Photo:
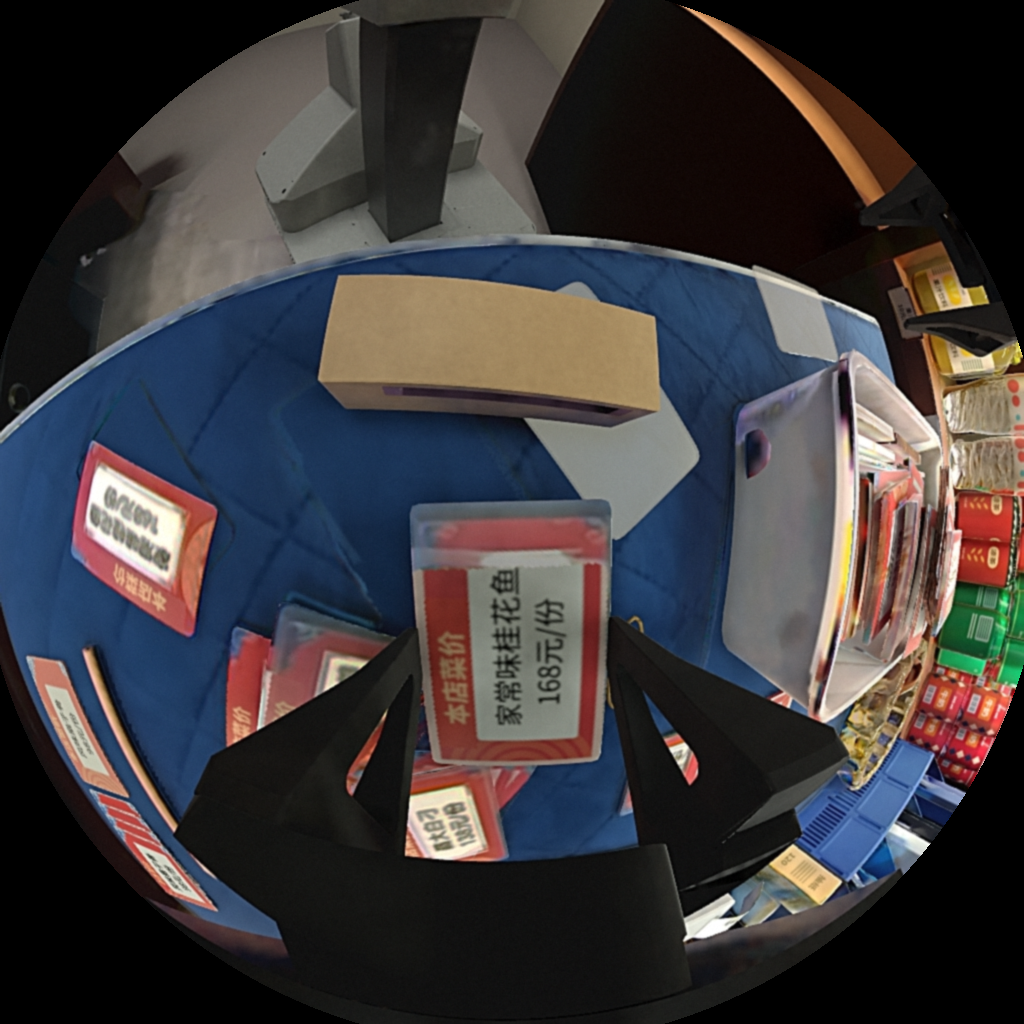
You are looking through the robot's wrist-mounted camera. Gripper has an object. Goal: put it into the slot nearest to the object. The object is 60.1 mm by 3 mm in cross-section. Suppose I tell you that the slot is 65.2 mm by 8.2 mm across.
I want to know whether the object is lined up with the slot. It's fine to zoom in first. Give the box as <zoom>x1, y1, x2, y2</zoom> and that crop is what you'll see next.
<zoom>290, 290, 850, 850</zoom>
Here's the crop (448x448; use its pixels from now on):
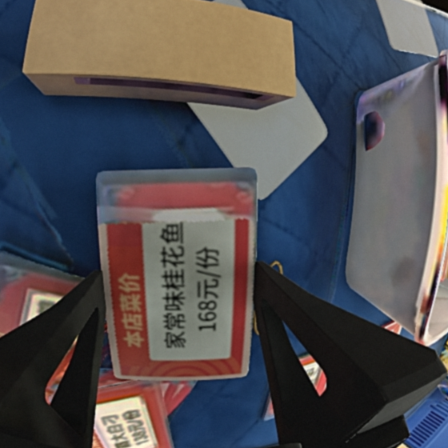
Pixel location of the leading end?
(175, 168)
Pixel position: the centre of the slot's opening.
(178, 87)
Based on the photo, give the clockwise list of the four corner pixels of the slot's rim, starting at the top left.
(87, 77), (263, 95), (254, 99), (89, 84)
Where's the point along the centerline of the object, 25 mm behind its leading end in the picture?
(177, 235)
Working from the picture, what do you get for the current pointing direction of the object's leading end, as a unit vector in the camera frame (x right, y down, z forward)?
[-0.02, -1.00, -0.03]
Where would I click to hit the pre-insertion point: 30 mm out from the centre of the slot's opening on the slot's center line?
(175, 169)
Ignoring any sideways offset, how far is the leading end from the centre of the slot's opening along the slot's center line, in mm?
29.8 mm
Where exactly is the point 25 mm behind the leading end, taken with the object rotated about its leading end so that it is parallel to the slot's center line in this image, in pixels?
(173, 235)
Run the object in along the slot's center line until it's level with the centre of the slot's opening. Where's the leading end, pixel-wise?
(179, 89)
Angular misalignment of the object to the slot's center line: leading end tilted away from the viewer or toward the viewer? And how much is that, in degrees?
Away, 1°
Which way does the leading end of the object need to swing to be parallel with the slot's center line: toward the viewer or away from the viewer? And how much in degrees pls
Toward, 1°
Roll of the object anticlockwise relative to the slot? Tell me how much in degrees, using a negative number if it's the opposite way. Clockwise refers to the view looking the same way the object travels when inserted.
+13
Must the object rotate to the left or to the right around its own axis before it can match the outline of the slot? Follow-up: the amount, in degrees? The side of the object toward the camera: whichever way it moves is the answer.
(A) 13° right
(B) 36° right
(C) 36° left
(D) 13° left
A
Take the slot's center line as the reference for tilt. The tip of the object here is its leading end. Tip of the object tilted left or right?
Left
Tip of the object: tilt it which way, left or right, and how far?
4° to the right
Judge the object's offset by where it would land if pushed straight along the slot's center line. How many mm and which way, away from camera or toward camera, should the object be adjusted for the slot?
3.2 mm toward the camera.
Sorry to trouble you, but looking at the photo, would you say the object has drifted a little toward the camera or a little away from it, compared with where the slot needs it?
away
